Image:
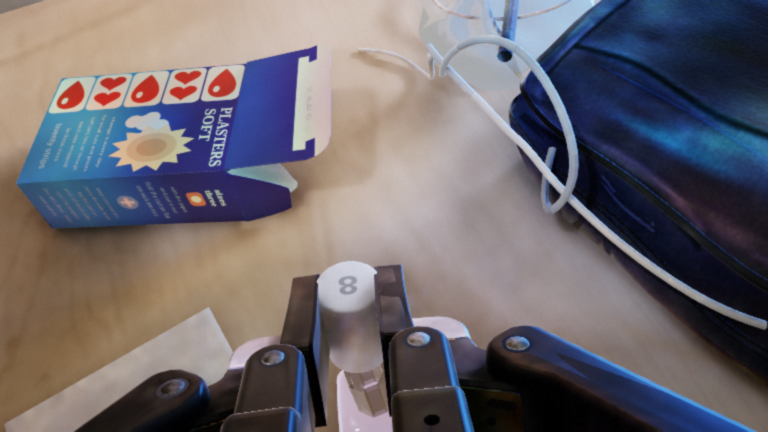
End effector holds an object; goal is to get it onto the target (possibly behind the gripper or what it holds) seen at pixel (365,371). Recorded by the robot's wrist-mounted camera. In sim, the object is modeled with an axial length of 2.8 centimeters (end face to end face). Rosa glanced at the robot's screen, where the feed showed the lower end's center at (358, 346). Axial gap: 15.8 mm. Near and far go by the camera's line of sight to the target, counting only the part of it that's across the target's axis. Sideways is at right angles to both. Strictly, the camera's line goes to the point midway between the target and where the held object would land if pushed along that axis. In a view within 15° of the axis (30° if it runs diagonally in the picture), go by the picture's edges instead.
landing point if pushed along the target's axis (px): (366, 366)

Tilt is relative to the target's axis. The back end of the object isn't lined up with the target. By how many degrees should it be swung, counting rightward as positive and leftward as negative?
-6°

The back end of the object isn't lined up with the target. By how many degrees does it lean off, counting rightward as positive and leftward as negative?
+6°

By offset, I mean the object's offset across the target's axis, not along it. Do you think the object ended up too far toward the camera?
No

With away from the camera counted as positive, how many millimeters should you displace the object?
-1.5 mm

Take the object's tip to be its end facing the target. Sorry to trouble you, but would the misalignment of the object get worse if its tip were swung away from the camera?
No

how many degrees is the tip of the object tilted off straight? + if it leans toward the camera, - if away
+10°
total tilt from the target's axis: 11°
